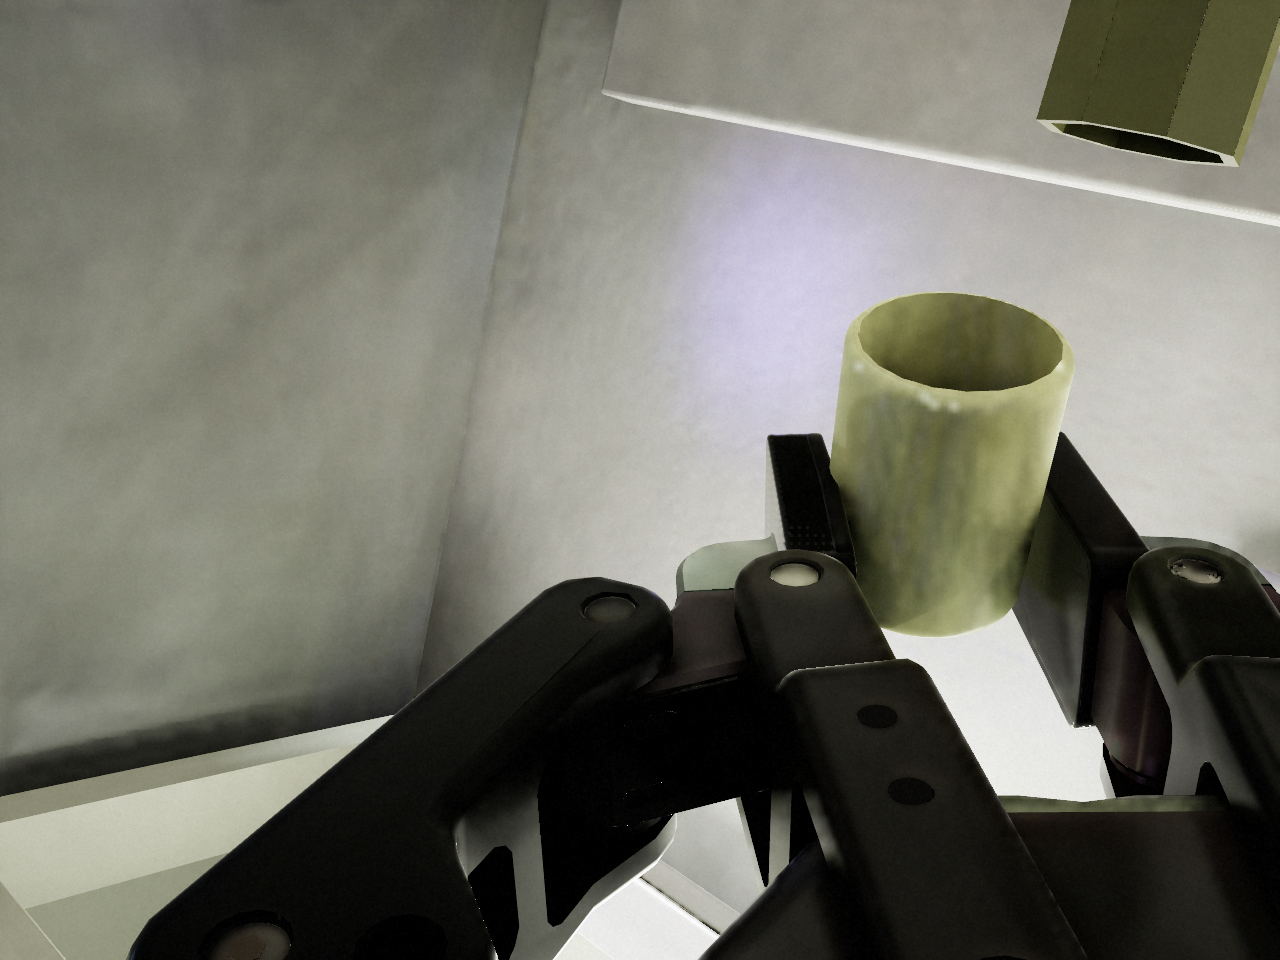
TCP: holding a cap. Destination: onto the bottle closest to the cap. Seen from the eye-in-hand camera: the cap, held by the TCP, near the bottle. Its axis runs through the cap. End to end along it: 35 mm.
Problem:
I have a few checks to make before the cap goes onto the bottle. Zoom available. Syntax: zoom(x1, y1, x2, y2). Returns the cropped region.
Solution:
zoom(490, 0, 1280, 790)
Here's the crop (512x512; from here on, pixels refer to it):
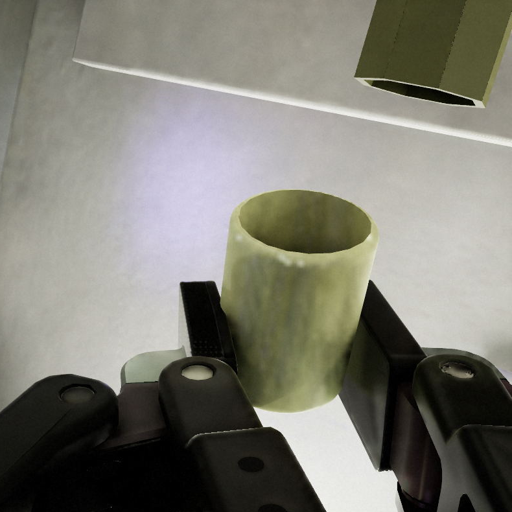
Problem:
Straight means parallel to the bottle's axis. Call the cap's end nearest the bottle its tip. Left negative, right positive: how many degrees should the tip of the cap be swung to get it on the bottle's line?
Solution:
6°
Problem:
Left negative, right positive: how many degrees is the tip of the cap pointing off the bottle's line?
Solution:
-6°
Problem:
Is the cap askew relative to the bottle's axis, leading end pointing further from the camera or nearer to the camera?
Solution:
nearer
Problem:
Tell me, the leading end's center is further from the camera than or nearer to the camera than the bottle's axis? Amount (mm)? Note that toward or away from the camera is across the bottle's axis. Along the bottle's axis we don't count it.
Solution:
further, 1.7 mm
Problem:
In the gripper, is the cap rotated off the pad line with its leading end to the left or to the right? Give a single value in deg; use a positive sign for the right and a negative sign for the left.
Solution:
1
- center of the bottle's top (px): (418, 92)
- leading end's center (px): (304, 219)
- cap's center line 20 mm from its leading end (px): (290, 314)
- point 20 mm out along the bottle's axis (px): (380, 215)
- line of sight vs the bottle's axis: 84°
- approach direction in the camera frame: [0.23, -0.95, -0.22]
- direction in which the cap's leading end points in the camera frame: [-0.02, -0.81, -0.59]
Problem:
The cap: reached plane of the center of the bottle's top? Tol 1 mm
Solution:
no
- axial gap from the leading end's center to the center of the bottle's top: 23.7 mm
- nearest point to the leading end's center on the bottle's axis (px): (373, 237)
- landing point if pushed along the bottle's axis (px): (345, 78)
